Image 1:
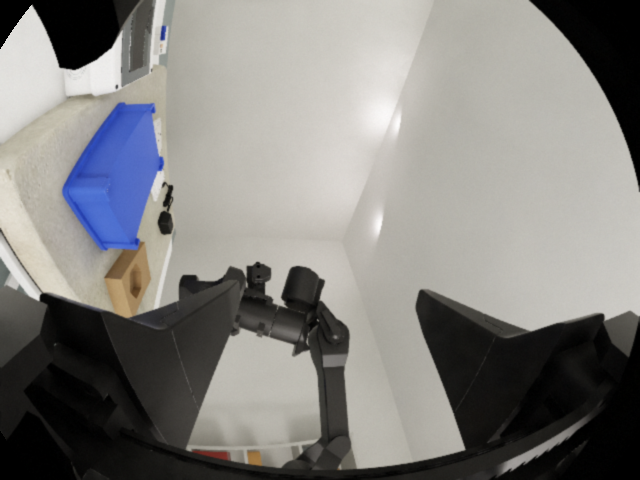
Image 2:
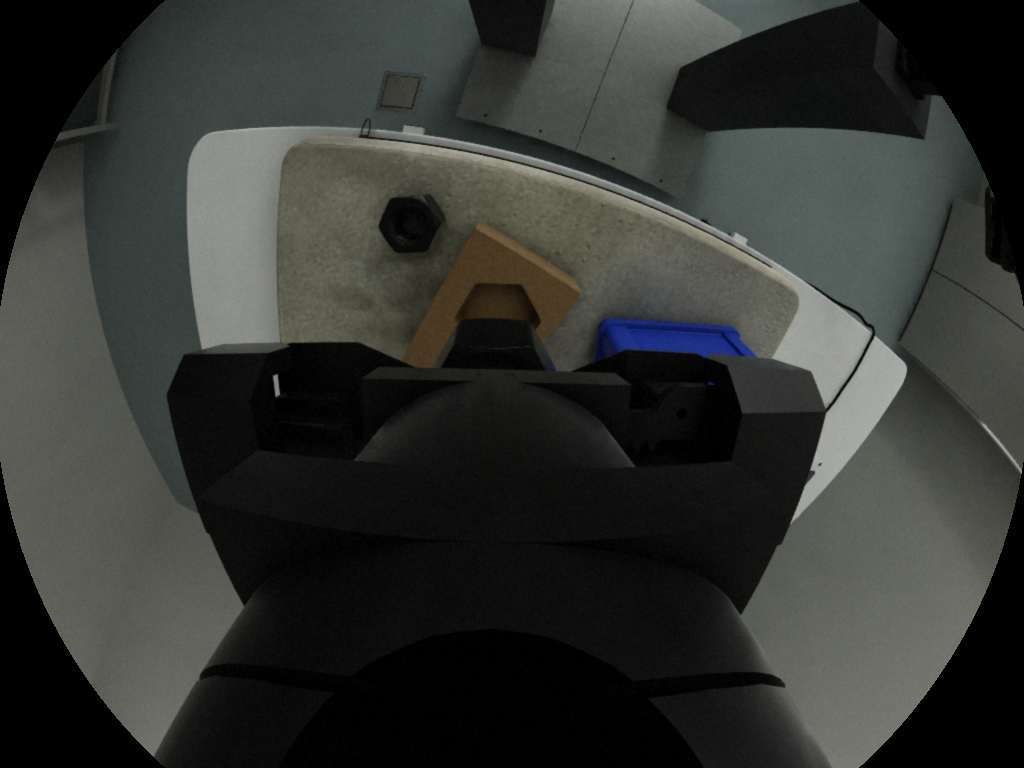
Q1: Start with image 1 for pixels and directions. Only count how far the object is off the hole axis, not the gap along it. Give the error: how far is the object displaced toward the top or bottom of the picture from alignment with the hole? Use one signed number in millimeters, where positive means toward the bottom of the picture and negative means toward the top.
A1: +13.7 mm

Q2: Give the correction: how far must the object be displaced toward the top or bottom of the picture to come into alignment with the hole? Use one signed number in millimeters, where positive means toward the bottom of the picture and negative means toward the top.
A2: -13.7 mm

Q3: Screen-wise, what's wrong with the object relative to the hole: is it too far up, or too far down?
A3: It's too far down on the screen.

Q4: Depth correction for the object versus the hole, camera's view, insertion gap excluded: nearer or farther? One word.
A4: farther
